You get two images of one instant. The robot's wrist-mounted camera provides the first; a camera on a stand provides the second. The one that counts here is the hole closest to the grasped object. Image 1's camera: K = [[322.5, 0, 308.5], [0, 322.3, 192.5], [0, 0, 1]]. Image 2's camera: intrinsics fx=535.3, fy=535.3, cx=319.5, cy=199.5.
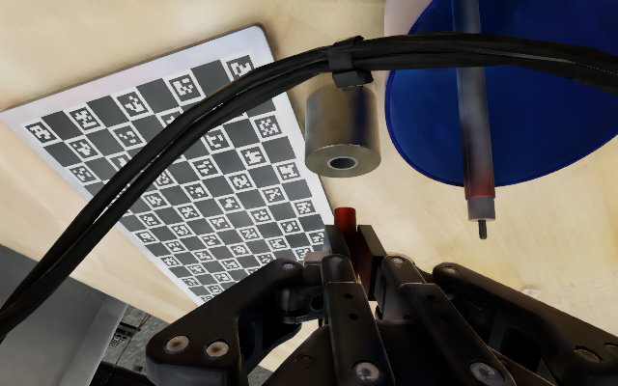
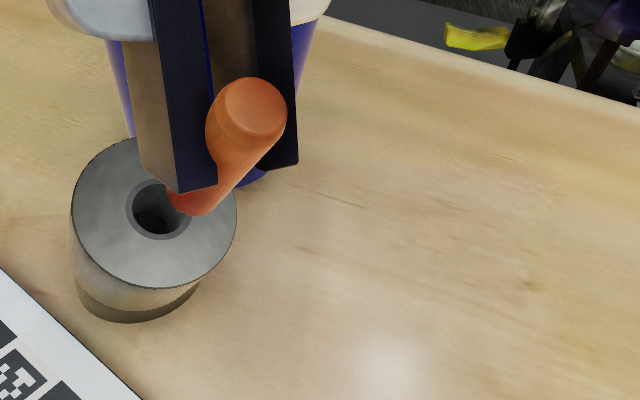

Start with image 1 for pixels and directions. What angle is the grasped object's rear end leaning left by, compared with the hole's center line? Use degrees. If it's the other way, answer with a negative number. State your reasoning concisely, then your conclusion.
Leading end at (344,209)
10 mm back along its center line: (345,227)
If it were straight, that would be at (345,227)
The difference has a component of 0.0 px left
At about 1.87 px/mm, that's 0.0 / 1.87 = 0.0 mm
Its rear end leans asin(0.0 / 10) = 0° that way
Answer: 0

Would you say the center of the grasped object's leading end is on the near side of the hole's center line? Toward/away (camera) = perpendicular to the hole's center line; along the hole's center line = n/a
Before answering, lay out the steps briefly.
Image 1: leading end at (344,209), hole at (342,163)
Image 2: leading end at (193,191), hole at (159,208)
Let g be the gap along the axis, d the offset away from image 1's camera, and s the offset to the right in image 1
s ≈ 0.5 mm
In image 1 it looks 25.3 mm out along the axis: 0.9 g + 0.43 d = 25.3
In image 2 it looks 4.3 mm across the axis (right is positive): 0.83 d + 0.56 s = 4.3
Solving: g = 25.8 mm, d = 4.8 mm
Answer: No
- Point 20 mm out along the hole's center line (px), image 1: (343,196)
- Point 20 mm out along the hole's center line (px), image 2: (175,182)
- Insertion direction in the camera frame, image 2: [-0.43, 0.32, 0.84]
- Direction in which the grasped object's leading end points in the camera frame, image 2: [-0.44, 0.31, 0.84]
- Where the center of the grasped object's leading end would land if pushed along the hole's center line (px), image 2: (170,223)
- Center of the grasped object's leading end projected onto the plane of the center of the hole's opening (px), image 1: (343,167)

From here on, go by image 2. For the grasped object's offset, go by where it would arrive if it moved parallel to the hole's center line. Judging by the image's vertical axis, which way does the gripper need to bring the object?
Up

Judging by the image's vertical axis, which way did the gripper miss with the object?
Down
